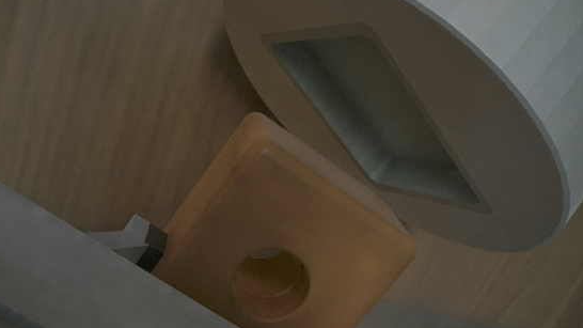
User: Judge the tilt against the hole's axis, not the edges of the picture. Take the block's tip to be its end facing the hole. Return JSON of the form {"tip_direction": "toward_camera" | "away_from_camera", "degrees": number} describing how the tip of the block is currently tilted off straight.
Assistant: {"tip_direction": "toward_camera", "degrees": 27}

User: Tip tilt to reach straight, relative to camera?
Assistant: 27° away from the camera.

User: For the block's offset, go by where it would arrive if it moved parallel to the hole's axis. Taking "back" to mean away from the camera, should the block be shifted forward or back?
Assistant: forward
